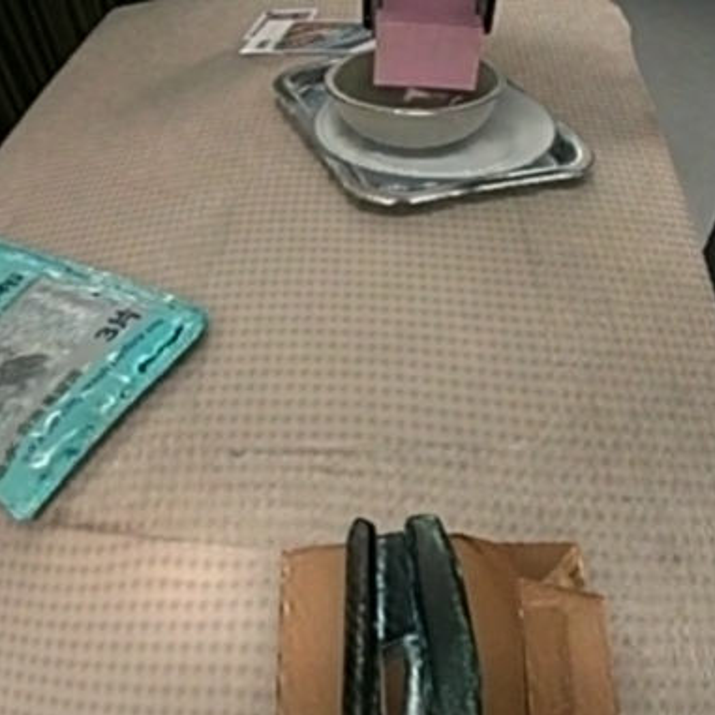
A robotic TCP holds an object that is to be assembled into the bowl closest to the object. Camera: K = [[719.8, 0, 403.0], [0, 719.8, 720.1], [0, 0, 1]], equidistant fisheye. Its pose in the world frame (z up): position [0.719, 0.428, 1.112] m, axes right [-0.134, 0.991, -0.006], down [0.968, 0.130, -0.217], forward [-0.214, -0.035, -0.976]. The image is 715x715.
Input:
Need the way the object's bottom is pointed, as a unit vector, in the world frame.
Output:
[-0.01, -0.06, -1.00]
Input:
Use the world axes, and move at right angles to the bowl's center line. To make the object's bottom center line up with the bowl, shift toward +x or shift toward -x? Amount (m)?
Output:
Hard to tell from this view: somewhere between 0.0040 m -x and 0.0110 m +x. I'd look again from closer, or from another side.
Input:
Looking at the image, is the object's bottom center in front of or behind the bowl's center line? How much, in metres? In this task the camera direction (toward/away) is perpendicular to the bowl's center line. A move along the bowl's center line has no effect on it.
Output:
Unclear from this view: somewhere between 0.0060 m in front and 0.0100 m behind. A closer look or another angle would help.
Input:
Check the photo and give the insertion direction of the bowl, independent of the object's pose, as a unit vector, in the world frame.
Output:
[0.00, 0.00, -1.00]
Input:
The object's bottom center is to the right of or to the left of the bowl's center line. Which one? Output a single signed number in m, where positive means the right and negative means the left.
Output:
0.0060
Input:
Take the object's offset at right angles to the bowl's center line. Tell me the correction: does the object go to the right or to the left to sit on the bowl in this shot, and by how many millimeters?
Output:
To the left, 6.0 millimeters
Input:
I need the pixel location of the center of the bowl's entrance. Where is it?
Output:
(414, 74)
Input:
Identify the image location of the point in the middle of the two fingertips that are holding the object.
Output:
(426, 33)
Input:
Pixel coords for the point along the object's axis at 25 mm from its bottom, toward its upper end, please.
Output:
(425, 41)
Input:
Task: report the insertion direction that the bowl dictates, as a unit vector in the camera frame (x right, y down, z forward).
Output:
[0.01, 0.22, 0.98]
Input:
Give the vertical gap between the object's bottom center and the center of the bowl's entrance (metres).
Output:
0.0056
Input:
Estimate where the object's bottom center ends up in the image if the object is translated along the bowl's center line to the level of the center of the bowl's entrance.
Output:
(422, 74)
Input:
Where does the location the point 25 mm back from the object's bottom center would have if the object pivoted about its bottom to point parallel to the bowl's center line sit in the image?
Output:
(423, 41)
